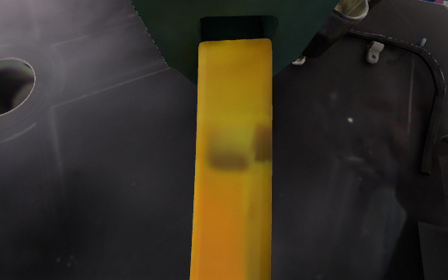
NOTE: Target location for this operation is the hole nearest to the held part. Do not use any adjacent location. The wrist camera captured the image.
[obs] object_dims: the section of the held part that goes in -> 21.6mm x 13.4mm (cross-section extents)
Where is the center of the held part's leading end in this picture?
(236, 47)
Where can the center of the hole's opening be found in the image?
(237, 36)
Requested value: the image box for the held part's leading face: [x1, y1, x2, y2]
[198, 35, 272, 57]
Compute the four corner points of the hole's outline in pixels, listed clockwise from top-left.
(194, 16), (282, 14), (267, 51), (201, 54)
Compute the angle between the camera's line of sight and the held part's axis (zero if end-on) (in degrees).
62°
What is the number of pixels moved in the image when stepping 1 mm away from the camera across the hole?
2.4
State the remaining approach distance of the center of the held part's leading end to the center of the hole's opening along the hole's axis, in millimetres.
2.5 mm
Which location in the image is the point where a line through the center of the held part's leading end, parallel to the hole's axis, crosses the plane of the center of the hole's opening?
(235, 40)
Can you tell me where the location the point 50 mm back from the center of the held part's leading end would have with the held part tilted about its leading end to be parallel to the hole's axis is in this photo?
(255, 234)
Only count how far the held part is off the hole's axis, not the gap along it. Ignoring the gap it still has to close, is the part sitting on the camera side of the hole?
No
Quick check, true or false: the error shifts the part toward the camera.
False
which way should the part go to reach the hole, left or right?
right
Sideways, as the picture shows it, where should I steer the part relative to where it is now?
Further right
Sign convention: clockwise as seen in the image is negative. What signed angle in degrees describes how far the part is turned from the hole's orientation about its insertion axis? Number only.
8
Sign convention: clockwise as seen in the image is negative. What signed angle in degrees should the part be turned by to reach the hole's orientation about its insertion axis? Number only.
-8
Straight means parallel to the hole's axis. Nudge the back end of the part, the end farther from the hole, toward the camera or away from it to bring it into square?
Toward the camera
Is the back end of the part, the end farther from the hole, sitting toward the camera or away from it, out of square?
Away from it
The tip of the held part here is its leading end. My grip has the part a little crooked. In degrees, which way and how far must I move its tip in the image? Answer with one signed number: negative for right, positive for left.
9°
